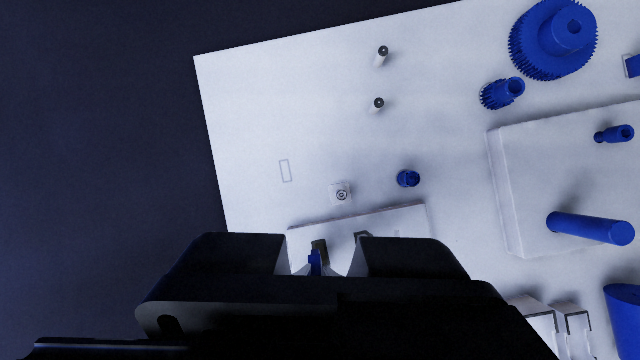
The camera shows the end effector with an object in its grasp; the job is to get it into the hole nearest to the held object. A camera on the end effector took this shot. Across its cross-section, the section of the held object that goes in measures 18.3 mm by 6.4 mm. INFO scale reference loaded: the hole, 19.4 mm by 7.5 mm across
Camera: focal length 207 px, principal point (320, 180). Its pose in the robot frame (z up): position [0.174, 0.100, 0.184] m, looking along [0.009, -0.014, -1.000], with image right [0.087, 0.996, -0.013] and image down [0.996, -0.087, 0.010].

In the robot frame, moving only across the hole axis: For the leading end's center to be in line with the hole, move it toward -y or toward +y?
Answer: +y

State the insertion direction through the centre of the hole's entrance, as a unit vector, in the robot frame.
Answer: [0.00, 0.00, -1.00]

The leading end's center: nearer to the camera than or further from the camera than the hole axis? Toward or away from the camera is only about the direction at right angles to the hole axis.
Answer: further

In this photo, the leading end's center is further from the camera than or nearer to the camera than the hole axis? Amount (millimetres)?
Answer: further, 3 mm

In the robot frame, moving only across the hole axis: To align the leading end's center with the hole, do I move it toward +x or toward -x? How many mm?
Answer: -x, 2 mm

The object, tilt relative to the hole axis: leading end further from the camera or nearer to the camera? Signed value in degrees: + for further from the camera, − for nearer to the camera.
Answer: -12

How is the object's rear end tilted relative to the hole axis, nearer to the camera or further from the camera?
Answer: further

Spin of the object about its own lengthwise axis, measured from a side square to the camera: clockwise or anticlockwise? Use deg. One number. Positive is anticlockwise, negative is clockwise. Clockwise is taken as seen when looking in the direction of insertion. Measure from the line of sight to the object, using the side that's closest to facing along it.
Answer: 12

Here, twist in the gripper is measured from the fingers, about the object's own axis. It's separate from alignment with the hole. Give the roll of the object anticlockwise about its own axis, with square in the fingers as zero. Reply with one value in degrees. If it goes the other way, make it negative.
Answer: 12

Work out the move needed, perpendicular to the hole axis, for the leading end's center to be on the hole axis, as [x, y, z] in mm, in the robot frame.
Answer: [-2.4, 3.3, 0.0]
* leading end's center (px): (316, 259)
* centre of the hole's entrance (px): (320, 254)
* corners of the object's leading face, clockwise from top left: (310, 249), (318, 248), (322, 268), (314, 269)
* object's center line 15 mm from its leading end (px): (316, 271)
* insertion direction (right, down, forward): [0.01, -0.01, 1.00]
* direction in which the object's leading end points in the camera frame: [0.01, -0.21, 0.98]
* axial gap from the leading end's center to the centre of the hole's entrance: 3 mm
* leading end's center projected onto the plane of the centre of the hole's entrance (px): (316, 257)
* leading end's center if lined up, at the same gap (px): (320, 255)
